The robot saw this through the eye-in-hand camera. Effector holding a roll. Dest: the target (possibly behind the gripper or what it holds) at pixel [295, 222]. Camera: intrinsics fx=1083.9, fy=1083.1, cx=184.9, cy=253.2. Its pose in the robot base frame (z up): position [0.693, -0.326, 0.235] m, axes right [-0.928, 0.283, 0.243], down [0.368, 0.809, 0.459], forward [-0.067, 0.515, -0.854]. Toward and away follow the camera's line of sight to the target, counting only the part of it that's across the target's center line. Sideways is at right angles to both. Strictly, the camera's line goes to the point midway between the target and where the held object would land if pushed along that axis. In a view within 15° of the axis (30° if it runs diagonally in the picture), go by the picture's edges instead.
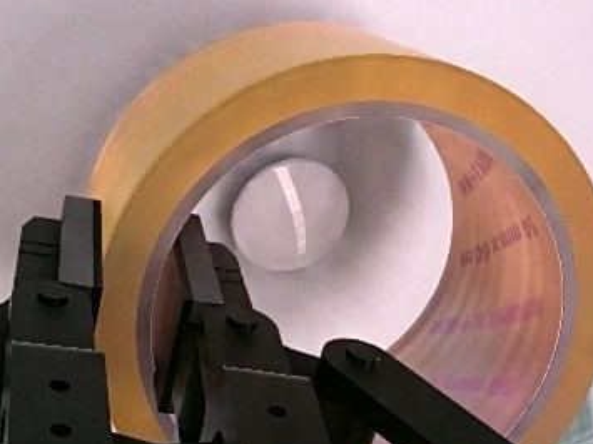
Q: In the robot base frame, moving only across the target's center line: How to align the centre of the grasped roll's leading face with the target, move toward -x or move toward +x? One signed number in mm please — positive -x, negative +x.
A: 3.7

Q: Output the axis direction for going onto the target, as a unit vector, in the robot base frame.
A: [0.00, 0.00, -1.00]

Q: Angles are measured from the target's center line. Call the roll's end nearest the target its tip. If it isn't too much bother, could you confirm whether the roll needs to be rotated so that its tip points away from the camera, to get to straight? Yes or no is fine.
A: No

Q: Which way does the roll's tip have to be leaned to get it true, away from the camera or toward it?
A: Toward

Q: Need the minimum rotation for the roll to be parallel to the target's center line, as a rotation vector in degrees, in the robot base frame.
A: [-12, -4, 0]

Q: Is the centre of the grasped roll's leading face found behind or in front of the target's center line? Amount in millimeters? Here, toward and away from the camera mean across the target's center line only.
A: in front, 5.1 mm

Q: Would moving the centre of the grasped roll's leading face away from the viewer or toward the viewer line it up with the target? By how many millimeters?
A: away, 5.1 mm

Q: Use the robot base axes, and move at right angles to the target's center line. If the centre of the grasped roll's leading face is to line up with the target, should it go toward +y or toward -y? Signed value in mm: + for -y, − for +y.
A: -4.1
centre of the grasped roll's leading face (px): [292, 234]
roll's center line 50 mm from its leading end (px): [352, 313]
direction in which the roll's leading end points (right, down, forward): [-0.12, -0.30, 0.95]
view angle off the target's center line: 33°
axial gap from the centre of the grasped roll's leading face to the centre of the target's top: 11.3 mm
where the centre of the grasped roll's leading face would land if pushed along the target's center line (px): [276, 213]
